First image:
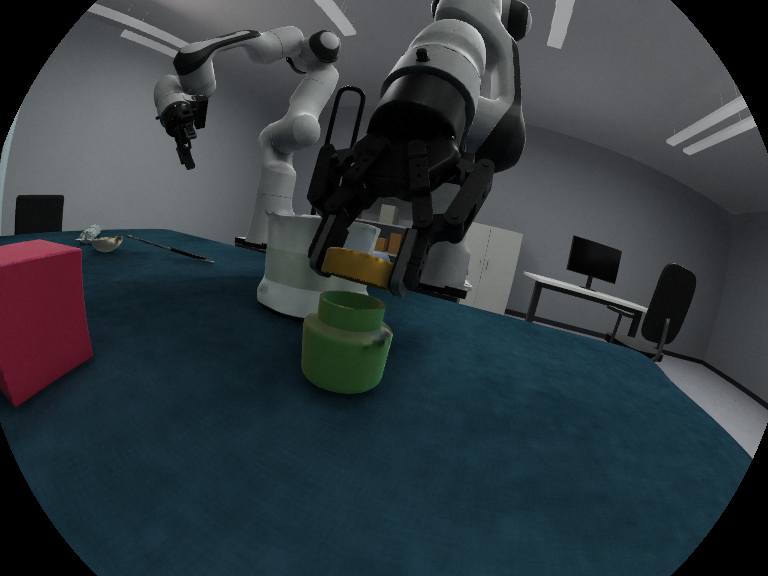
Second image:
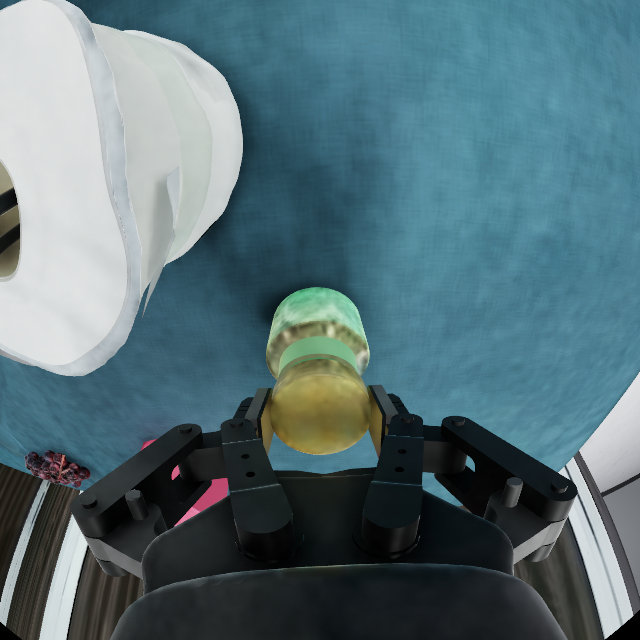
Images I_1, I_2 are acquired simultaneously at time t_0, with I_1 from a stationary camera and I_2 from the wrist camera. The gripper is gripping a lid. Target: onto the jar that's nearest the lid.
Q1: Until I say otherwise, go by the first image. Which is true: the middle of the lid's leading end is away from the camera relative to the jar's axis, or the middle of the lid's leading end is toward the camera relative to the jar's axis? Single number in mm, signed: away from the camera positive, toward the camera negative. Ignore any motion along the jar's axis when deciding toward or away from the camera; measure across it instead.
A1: 0.3
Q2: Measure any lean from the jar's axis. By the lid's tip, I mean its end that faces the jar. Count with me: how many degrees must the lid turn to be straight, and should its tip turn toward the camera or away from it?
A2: 14 degrees, away from the camera.
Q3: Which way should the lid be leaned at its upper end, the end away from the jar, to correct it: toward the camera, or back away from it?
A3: Toward the camera
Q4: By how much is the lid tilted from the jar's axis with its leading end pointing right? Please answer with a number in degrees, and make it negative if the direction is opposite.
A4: -6
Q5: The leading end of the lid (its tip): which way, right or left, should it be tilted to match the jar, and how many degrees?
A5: Right, 6°
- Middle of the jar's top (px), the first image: (352, 299)
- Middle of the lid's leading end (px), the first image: (357, 281)
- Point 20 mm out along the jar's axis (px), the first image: (358, 268)
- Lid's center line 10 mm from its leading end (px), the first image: (361, 265)
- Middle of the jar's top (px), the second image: (318, 383)
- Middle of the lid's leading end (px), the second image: (320, 400)
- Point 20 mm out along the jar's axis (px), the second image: (319, 414)
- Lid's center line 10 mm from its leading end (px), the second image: (320, 412)
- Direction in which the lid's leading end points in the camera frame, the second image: [-0.02, -0.36, 0.93]
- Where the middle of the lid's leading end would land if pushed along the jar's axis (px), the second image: (319, 382)
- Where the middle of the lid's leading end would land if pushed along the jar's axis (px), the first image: (354, 299)
